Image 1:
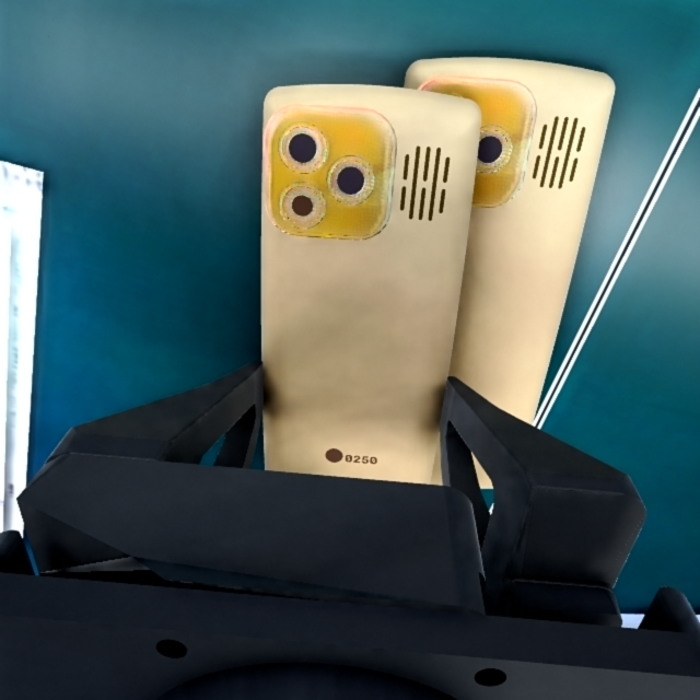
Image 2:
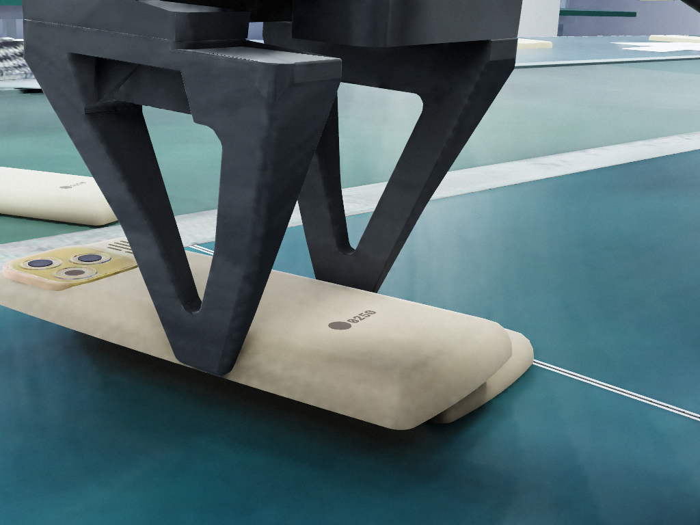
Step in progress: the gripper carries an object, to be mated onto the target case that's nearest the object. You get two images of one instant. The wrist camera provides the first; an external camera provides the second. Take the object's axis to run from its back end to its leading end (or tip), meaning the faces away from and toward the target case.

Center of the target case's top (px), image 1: x=471, y=320
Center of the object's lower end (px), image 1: x=356, y=342
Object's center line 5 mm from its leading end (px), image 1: x=355, y=350
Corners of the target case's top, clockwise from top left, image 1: x=410, y=73, x=608, y=82, x=512, y=490, x=377, y=482
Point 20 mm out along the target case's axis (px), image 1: x=482, y=354
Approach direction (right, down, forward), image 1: [0.04, -0.49, 0.87]
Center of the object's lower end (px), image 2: x=234, y=324
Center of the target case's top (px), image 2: x=286, y=300
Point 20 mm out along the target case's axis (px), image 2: x=287, y=233
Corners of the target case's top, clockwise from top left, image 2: x=69, y=276, x=174, y=245, x=523, y=326, x=447, y=378
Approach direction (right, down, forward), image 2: [-0.04, 0.96, 0.28]
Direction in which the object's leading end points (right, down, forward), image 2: [-0.03, 0.96, 0.28]
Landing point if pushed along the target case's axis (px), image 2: x=233, y=337
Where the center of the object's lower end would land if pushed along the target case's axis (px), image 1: x=356, y=336
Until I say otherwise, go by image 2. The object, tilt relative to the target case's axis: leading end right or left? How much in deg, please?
Right, 1 degree
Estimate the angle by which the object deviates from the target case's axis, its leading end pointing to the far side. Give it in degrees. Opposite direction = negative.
0
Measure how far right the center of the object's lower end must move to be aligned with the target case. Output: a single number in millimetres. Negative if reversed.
14
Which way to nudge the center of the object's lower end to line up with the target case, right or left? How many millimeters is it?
Right, 14 mm
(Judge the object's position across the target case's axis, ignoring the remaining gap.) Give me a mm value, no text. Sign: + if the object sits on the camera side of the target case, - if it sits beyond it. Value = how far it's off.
31
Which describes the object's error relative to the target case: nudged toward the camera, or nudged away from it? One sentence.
It's nudged toward the camera.
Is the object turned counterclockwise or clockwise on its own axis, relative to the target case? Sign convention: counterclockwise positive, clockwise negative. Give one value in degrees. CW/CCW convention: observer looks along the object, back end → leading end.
-1
